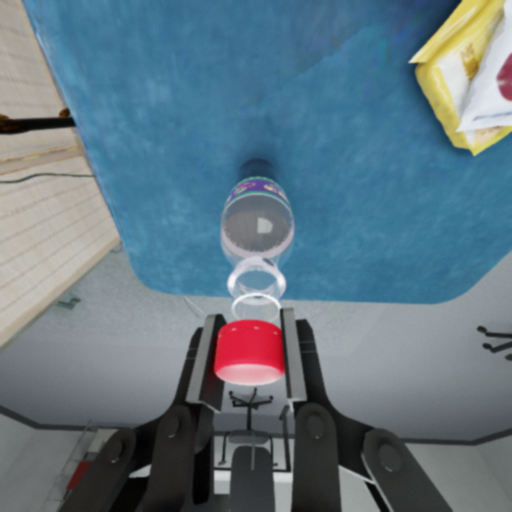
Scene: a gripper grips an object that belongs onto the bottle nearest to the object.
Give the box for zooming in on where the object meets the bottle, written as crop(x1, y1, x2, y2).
crop(180, 260, 310, 390)
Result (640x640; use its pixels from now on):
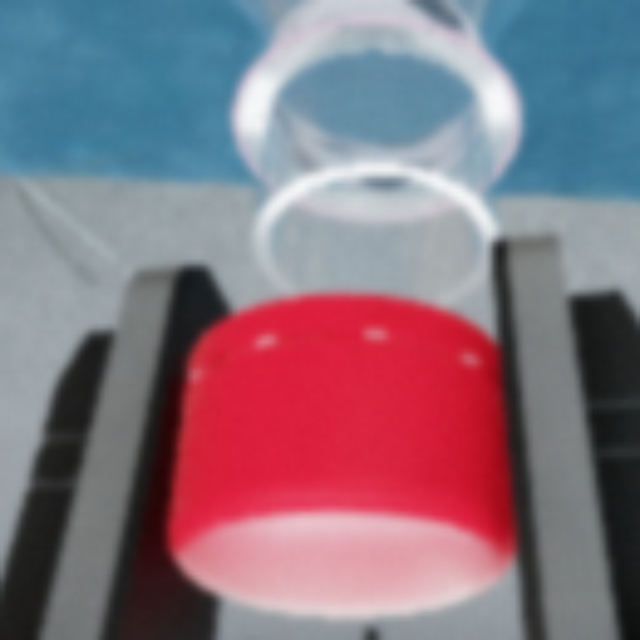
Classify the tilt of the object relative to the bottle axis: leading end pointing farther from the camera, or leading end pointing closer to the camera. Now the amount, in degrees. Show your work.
Leading end at (348, 373)
10 mm back along its center line: (345, 482)
If it were straight, that would be at (344, 477)
The difference has a component of 5.4 px farther from the camera
At about 5.47 px/mm, that's 5.4 / 5.47 = 1.0 mm
Its back end leans asin(1.0 / 10) = 6° that way, so its leading end points closer to the camera
Answer: 6° closer
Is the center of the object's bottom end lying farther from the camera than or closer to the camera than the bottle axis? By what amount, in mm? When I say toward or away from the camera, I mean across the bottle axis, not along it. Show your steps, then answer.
Leading end at (348, 373), bottle at (375, 247)
Gap along the axis ≈ 9.8 mm
Pushed straight on, it lands at (351, 287)
Its miss has a component of 40.4 px farther from the camera
Scale that way ≈ 6.01 px/mm
Offset = 40.4 / 6.01 = 6.7 mm
Answer: 6.7 mm farther
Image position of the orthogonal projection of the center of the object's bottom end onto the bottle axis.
(374, 334)
